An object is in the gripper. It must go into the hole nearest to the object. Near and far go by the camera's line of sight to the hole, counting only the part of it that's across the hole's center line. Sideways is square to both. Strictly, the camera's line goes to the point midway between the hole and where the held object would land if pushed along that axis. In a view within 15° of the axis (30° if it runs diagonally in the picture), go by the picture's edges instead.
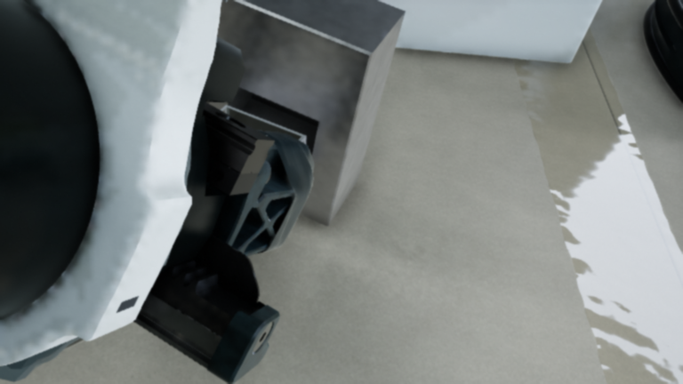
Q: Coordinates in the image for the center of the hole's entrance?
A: (270, 123)
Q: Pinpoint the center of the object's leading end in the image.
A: (265, 139)
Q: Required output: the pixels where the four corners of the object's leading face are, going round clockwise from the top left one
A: (226, 104), (306, 135), (305, 173), (229, 142)
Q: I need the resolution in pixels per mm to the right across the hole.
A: 3.3
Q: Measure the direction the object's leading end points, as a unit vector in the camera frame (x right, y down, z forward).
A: [0.47, -0.58, 0.66]
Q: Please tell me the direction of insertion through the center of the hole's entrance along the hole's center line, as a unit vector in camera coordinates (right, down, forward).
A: [0.39, -0.60, 0.70]
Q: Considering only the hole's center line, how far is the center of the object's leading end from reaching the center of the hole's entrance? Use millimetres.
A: 2.7 mm
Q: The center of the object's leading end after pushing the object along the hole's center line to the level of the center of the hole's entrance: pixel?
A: (270, 134)
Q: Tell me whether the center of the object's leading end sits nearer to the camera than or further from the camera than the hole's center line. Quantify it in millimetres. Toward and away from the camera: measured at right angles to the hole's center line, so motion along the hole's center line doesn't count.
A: 4.0 mm further
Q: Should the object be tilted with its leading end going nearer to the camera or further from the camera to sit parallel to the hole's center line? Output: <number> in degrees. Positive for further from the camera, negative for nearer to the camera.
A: 4
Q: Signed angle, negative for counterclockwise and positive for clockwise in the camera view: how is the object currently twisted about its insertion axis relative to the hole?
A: -7°
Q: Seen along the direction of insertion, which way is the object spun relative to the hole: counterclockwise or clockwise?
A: It's spun counterclockwise.
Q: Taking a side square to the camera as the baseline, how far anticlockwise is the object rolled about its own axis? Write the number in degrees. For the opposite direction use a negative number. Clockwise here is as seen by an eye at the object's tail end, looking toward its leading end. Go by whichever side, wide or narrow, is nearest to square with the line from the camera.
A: 35
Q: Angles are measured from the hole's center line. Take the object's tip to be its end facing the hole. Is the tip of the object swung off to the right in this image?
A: Yes.
